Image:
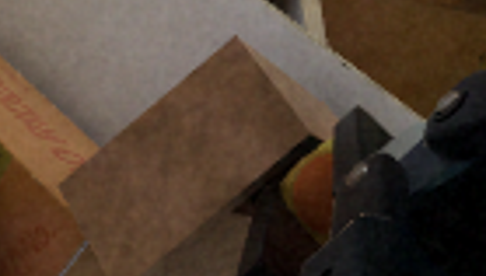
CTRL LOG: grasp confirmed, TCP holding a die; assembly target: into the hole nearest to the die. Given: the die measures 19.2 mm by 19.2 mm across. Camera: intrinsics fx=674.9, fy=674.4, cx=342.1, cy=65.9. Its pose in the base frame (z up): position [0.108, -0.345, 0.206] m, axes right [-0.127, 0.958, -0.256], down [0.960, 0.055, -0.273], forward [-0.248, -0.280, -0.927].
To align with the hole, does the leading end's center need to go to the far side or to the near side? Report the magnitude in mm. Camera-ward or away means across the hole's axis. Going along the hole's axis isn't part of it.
Unclear from this view: probably between 5.0 mm to the far side and 17.0 mm to the far side. I'd look again from closer, or from another side.

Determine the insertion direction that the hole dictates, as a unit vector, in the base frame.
[-0.71, -0.71, 0.00]

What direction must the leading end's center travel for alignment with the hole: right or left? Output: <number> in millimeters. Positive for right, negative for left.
-9.5

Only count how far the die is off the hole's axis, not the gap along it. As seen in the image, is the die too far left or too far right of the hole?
Too far right

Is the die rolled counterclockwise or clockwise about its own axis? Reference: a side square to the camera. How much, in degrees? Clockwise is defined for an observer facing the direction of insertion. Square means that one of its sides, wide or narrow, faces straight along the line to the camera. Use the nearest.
7.6° counterclockwise

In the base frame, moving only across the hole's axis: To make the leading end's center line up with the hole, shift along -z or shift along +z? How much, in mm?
Can't tell exactly from this view: somewhere between 13.0 mm -z and 3.0 mm -z. I'd look again from closer, or from another side.

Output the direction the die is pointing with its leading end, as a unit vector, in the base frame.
[-0.69, -0.71, 0.12]

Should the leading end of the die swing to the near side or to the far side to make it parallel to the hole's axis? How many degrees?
6.8° to the far side
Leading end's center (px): (313, 160)
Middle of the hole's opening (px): (281, 188)
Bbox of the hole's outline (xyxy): [229, 153, 327, 218]
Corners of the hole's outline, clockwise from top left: (229, 213), (301, 153), (327, 165), (263, 218)
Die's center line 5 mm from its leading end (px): (327, 177)
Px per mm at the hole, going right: 4.4
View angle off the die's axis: 79.7°
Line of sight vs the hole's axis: 73.0°
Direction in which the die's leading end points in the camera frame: [-0.62, -0.74, 0.26]
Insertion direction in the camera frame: [-0.59, -0.72, 0.37]
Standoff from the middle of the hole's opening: 1.7 mm
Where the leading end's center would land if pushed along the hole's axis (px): (309, 154)
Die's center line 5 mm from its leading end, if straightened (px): (326, 177)
